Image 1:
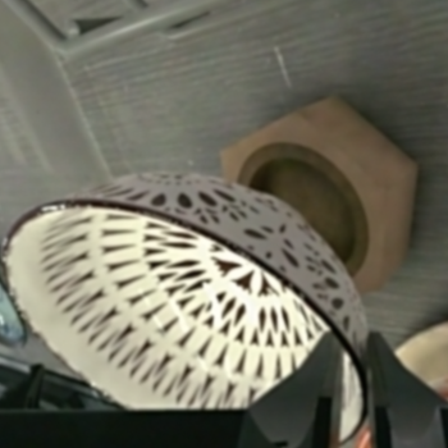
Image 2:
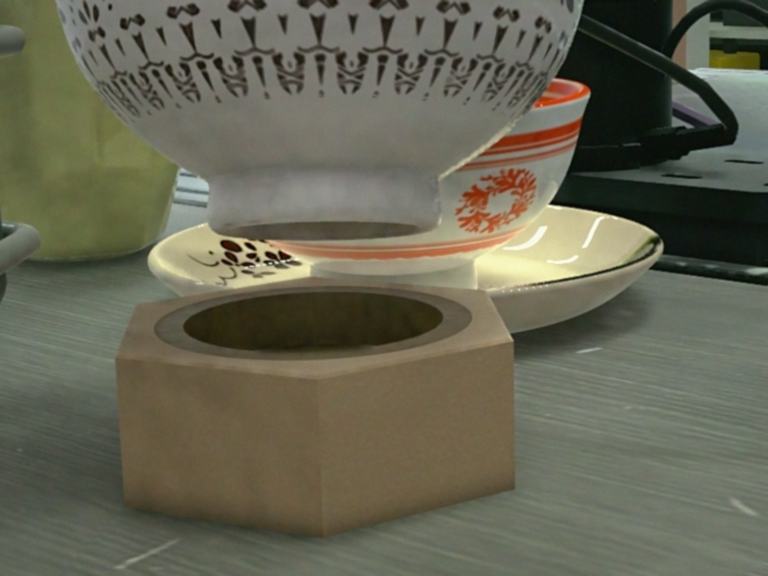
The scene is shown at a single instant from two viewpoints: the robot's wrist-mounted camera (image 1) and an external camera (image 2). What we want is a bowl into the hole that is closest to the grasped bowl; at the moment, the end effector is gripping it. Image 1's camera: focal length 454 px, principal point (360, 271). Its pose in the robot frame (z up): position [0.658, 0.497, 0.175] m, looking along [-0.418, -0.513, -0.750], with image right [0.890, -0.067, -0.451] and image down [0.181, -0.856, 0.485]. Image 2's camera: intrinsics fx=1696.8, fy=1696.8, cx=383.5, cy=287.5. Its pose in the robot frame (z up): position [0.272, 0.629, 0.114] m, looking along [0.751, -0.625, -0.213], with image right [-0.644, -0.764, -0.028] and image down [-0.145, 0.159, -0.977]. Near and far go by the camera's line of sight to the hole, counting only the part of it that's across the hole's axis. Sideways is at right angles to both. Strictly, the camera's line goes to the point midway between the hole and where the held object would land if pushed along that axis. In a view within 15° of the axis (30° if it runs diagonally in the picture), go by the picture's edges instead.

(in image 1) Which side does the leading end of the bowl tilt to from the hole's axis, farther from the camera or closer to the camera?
Farther
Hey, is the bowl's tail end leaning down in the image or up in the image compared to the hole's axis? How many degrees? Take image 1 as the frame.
Down, 15°
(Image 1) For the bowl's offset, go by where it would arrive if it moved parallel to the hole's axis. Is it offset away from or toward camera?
Away
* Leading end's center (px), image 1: (264, 240)
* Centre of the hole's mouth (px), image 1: (298, 220)
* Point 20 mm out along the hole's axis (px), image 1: (270, 241)
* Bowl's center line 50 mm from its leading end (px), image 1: (201, 335)
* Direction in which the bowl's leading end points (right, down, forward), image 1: [0.25, -0.66, 0.71]
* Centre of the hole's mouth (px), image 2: (313, 319)
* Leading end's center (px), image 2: (324, 231)
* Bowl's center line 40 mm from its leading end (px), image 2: (322, 40)
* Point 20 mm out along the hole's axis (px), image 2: (310, 226)
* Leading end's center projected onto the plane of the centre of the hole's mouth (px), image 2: (327, 322)
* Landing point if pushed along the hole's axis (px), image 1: (291, 221)
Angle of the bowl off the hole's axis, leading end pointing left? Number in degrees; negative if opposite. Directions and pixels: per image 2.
+1
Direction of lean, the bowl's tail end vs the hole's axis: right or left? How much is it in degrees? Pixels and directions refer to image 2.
Right, 1°
